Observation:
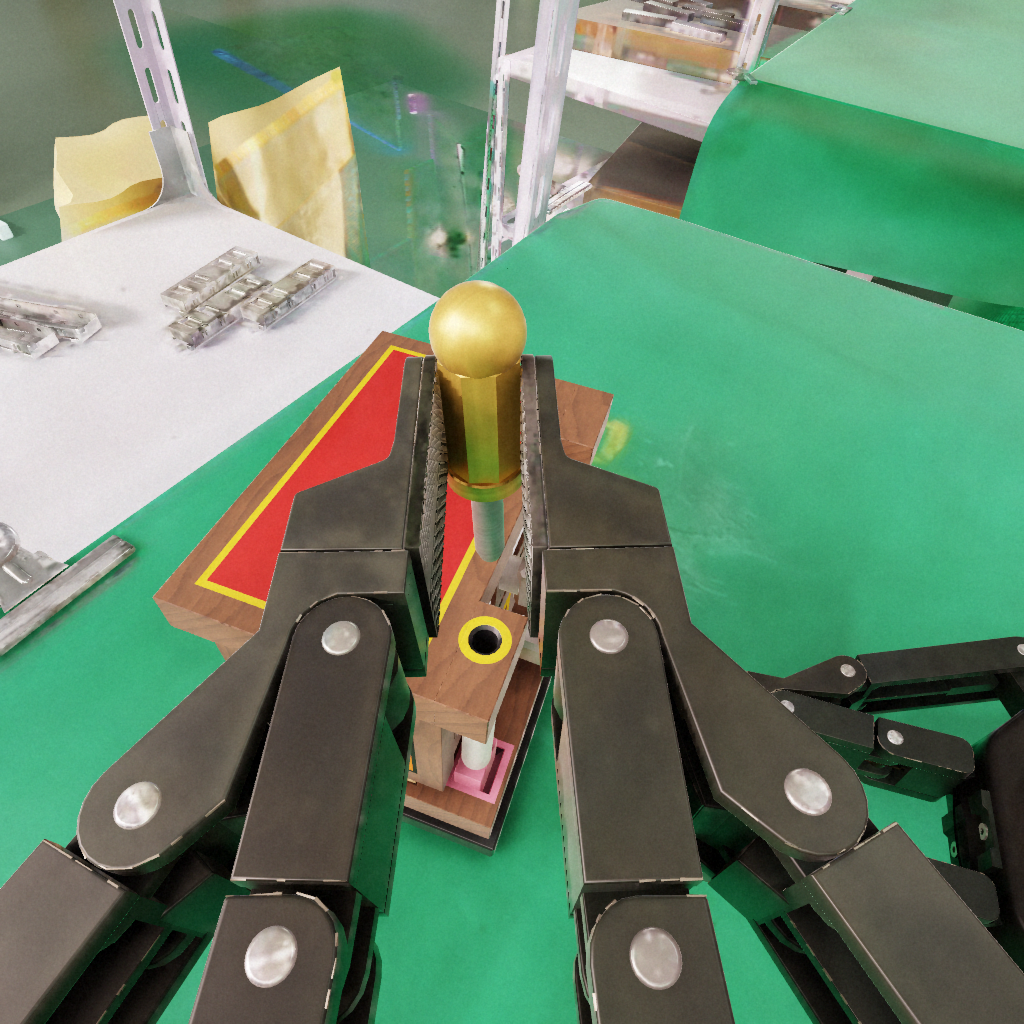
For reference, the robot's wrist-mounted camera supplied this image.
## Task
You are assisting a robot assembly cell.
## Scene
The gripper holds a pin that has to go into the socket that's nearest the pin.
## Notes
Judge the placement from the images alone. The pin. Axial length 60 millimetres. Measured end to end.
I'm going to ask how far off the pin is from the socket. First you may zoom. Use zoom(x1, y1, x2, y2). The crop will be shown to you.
zoom(320, 440, 610, 730)
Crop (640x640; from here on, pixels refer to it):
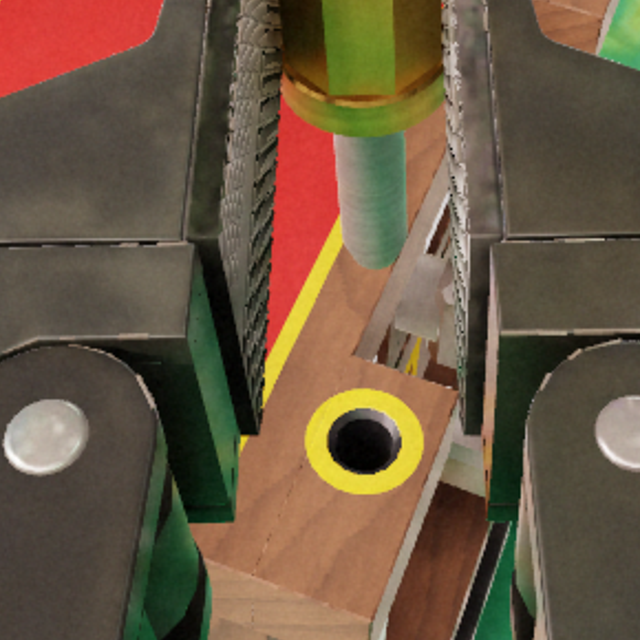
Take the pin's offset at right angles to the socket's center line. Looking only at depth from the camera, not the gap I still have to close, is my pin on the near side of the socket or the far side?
It's on the far side.
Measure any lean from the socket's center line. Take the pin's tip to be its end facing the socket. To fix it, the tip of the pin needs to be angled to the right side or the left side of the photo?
It needs to be angled to the left side.
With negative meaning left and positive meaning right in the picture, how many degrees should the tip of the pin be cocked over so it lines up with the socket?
-5°
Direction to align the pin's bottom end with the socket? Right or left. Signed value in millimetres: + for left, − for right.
-0.4
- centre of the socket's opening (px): (364, 440)
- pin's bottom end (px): (375, 253)
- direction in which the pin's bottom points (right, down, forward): [0.01, 0.65, 0.76]
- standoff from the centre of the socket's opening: 32.6 mm
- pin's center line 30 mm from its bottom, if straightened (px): (394, 22)
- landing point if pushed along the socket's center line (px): (361, 427)
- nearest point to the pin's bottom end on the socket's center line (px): (379, 267)
